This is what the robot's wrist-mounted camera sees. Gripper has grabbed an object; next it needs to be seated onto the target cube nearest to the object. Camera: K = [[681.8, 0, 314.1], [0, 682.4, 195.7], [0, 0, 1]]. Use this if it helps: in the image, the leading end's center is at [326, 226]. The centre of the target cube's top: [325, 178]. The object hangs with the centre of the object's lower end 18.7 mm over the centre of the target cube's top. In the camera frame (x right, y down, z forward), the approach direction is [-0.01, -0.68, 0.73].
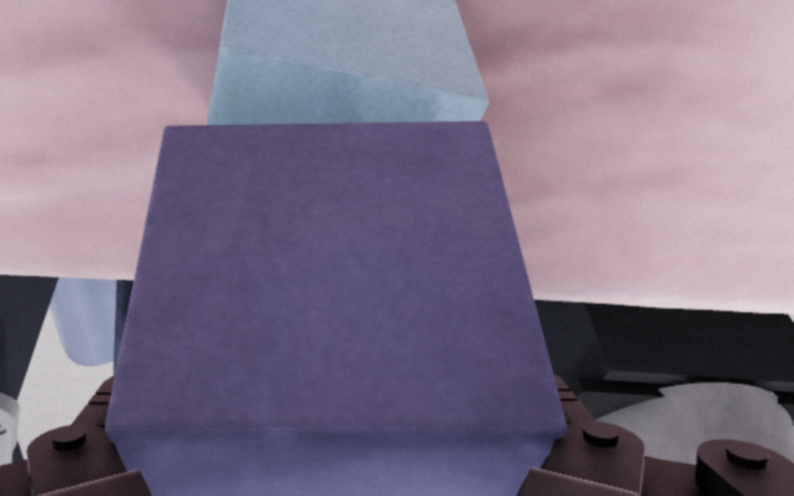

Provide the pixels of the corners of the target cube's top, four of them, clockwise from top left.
[218, 46], [493, 101], [405, 275], [185, 241]
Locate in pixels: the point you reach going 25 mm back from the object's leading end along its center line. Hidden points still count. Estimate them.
[327, 308]
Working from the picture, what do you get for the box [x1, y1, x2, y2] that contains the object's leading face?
[163, 118, 488, 306]
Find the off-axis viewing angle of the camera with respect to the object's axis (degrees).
49.1 deg
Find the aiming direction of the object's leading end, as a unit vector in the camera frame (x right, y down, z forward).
[0.00, -0.73, 0.69]
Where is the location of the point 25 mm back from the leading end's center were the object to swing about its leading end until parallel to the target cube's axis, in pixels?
[329, 304]
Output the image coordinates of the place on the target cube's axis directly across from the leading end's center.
[327, 226]
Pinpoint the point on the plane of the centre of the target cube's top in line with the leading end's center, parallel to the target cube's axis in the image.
[324, 177]
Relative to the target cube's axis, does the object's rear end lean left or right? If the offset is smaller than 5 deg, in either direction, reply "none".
none
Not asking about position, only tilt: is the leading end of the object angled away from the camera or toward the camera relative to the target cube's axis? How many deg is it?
Toward, 3.6 deg
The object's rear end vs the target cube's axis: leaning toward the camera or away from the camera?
Away
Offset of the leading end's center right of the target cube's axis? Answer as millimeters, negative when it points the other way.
-0.3
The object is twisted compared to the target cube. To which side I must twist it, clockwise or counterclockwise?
Clockwise
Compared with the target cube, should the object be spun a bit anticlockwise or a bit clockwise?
clockwise
